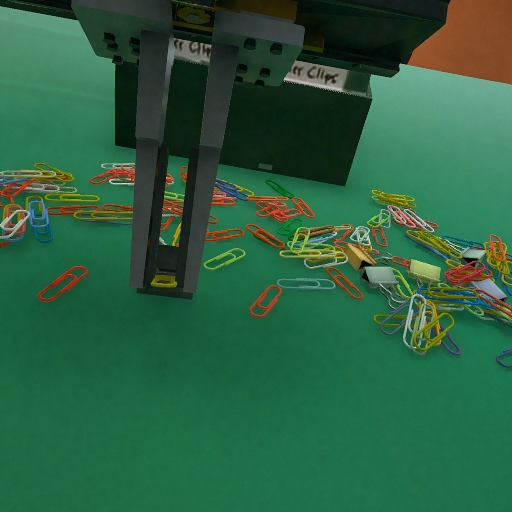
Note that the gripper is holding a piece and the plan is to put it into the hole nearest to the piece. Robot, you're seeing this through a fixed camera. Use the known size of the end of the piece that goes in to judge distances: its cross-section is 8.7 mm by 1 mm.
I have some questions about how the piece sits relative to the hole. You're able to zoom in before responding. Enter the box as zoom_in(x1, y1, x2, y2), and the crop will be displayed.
zoom_in(120, 230, 220, 330)
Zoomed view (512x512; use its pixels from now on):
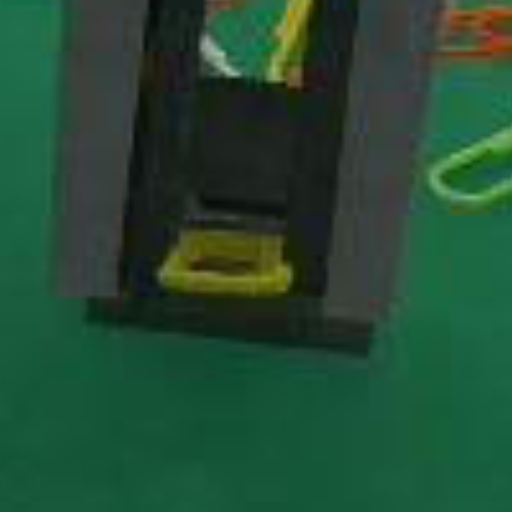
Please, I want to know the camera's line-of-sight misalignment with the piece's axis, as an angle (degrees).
5
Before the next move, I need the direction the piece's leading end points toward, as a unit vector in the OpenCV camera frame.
[-0.14, -0.03, 0.99]
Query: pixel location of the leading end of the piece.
(240, 240)
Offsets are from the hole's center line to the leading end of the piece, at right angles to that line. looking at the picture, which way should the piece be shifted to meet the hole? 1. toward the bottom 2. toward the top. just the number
2
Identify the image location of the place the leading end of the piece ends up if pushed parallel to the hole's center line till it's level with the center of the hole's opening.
(241, 238)
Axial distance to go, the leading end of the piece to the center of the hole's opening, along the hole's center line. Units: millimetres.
Unclear when looking along the axis: roughly 0 to 12 mm. A look from the side would settle it.
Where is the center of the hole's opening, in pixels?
(252, 212)
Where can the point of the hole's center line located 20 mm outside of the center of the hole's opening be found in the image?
(239, 227)
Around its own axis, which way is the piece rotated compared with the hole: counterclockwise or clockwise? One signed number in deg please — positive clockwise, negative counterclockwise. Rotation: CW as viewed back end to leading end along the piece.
-3
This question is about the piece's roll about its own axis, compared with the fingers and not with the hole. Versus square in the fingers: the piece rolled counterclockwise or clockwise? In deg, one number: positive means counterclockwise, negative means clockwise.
2
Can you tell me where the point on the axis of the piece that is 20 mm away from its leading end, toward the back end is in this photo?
(224, 264)
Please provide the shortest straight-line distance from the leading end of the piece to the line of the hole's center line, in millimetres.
2.0
